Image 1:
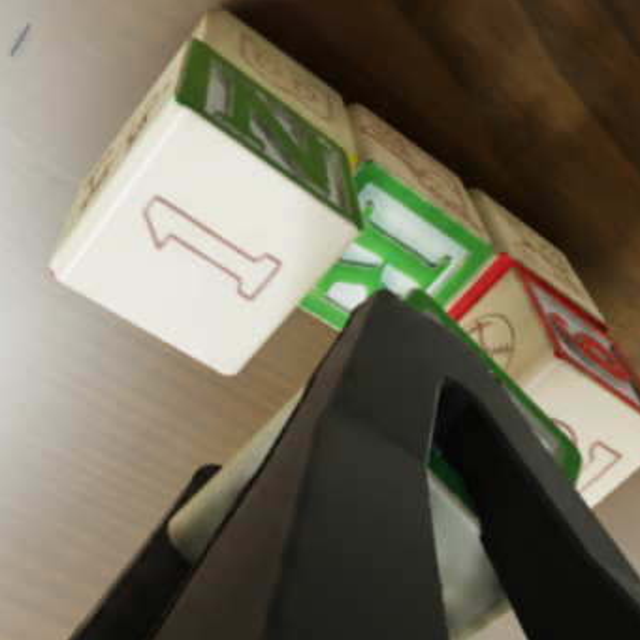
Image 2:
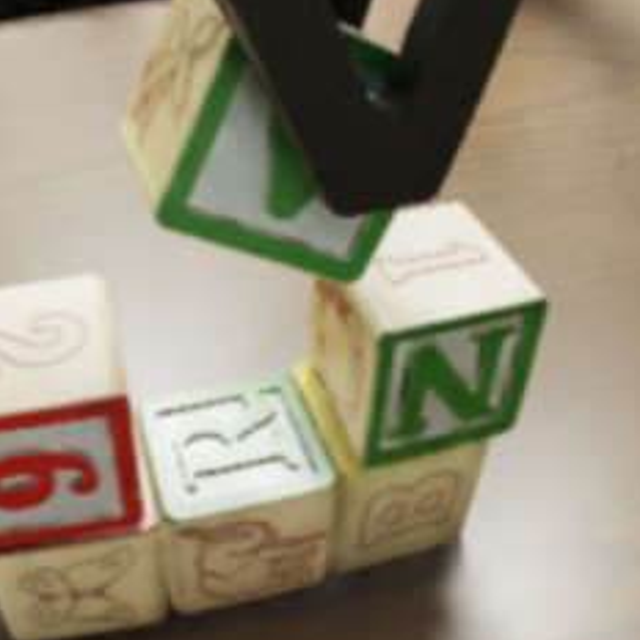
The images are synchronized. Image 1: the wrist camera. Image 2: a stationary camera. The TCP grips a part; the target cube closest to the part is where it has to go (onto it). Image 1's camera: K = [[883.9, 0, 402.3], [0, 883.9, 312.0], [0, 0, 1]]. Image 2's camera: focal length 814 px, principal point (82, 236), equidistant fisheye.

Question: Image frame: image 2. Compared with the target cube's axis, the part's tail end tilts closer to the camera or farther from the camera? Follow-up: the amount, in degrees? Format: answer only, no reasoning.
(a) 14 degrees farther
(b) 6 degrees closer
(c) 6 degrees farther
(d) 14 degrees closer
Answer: a
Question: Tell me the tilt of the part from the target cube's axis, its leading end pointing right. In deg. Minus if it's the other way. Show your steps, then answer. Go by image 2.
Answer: Leading end at (228, 211)
10 mm back along its center line: (257, 147)
If it were straight, that would be at (224, 147)
The difference has a component of 32.9 px right
At about 7.45 px/mm, that's 32.9 / 7.45 = 4.4 mm
Its tail end leans asin(4.4 / 10) = 26° that way, so its leading end points left
=> -26
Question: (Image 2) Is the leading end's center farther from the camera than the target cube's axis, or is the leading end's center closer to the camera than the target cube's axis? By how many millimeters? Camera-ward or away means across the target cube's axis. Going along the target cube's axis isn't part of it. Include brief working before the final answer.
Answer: Image 2: leading end at (228, 211), target cube at (232, 439)
Image 1: leading end at (423, 437), target cube at (381, 268)
Let g be the gap along the axis, d the offset away from image 2's camera, and s the offset to the right in image 2
s ≈ 0.3 mm
In image 2 it looks 31.2 mm out along the axis: 0.67 g + 0.74 d = 31.2
In image 1 it looks 0.2 mm across the axis (right is positive): -0.91 d - 0.42 s = 0.2
Solving: g = 47.0 mm, d = -0.4 mm
=> closer, 0.4 mm
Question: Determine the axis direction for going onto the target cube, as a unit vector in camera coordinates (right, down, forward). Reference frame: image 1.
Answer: [-0.14, -0.52, 0.84]
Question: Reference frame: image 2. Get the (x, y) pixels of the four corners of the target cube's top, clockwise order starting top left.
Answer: (132, 398), (287, 366), (343, 484), (164, 525)
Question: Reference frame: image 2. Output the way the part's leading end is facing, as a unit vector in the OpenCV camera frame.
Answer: [-0.35, 0.86, 0.37]
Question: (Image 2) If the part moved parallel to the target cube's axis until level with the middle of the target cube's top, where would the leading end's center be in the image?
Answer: (234, 441)
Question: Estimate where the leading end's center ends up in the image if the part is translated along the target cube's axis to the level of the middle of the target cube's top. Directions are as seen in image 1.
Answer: (382, 266)
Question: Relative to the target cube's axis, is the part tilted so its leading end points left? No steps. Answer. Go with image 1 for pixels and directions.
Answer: no
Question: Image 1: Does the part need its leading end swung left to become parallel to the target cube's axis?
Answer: yes
